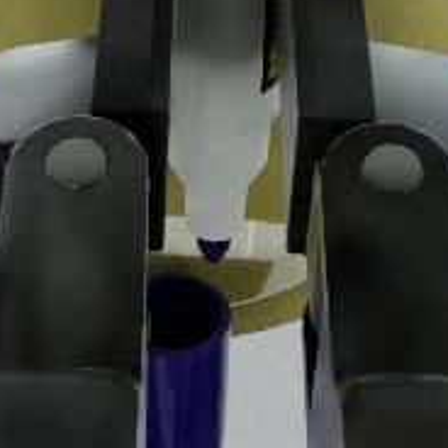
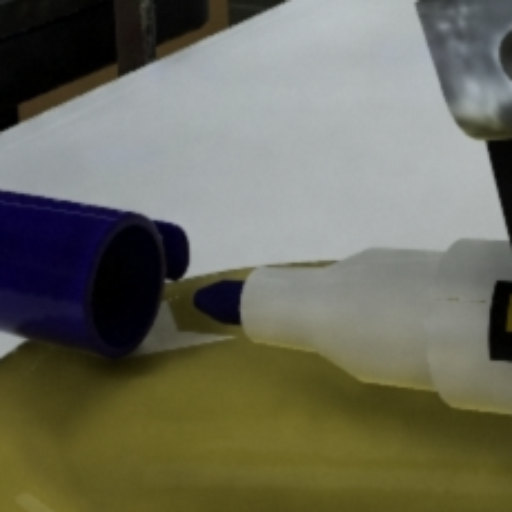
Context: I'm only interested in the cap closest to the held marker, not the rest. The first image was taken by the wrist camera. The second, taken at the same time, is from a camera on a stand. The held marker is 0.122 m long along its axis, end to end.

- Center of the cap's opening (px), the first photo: [172, 313]
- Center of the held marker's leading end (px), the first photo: [213, 260]
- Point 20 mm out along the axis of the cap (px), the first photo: [173, 195]
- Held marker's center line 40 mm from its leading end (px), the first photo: [222, 20]
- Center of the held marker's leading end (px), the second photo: [194, 298]
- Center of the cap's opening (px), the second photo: [127, 286]
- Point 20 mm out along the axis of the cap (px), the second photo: [294, 322]
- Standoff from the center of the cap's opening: 0.0116 m
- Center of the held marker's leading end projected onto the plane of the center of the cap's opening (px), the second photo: [98, 278]
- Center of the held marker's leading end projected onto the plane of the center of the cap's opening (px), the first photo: [211, 328]

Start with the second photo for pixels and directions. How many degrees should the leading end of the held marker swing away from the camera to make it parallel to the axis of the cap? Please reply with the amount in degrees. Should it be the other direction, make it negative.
-3.3

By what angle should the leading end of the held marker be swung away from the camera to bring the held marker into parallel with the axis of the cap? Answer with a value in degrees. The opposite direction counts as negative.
-3.3

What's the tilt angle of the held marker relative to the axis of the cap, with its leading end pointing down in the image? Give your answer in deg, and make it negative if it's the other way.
+5.8

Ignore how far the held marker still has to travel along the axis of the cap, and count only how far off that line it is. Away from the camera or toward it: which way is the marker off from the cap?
toward
